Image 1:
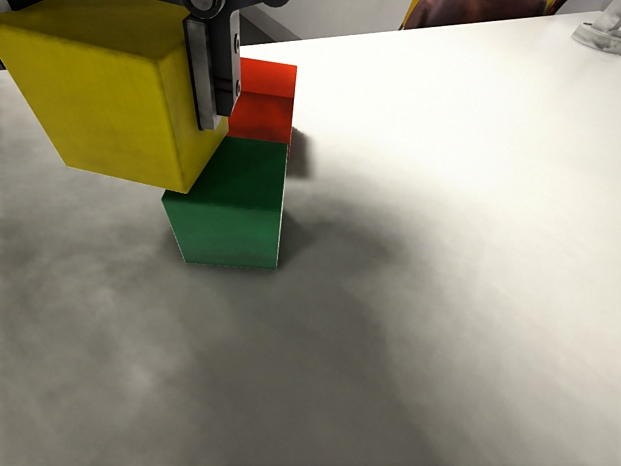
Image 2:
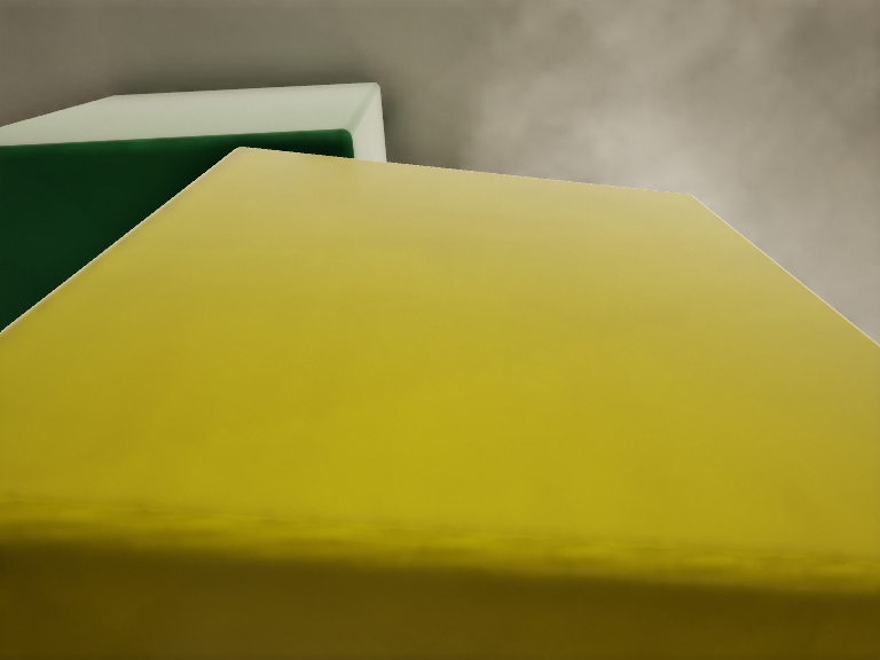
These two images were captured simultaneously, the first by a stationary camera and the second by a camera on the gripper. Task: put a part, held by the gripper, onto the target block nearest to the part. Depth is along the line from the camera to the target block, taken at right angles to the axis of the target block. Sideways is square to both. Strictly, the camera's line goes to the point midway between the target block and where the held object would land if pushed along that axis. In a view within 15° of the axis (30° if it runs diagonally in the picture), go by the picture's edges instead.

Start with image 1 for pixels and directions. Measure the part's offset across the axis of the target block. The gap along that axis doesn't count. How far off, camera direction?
15.6 mm too far from the camera.

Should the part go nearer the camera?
Yes

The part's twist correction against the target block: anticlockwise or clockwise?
The twist correction is anticlockwise.

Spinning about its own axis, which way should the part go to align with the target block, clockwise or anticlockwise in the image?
It should go anticlockwise.

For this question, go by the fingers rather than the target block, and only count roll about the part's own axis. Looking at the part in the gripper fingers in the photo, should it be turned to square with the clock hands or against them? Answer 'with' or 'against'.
against

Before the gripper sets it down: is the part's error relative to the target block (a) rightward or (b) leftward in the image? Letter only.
b

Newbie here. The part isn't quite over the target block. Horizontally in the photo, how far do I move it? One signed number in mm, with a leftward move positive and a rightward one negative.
-30.1 mm

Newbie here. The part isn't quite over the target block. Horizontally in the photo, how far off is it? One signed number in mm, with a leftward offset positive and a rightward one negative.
+30.1 mm

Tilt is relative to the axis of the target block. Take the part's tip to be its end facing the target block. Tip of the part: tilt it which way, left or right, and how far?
2° to the right

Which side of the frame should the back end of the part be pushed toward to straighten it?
Left

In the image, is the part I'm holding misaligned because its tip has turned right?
No
